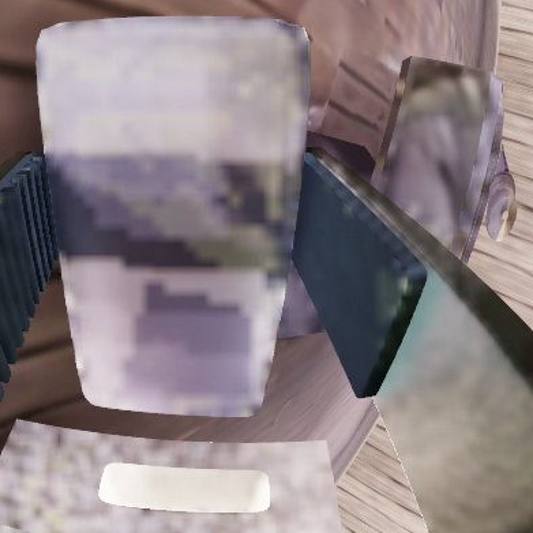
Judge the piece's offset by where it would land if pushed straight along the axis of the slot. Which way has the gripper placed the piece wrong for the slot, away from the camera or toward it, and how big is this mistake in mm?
Away from the camera, 13.2 mm.
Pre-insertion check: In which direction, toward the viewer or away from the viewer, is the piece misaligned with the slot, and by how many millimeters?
Away from the viewer, 13.2 mm
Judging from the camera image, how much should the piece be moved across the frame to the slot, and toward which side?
4.7 mm toward the right
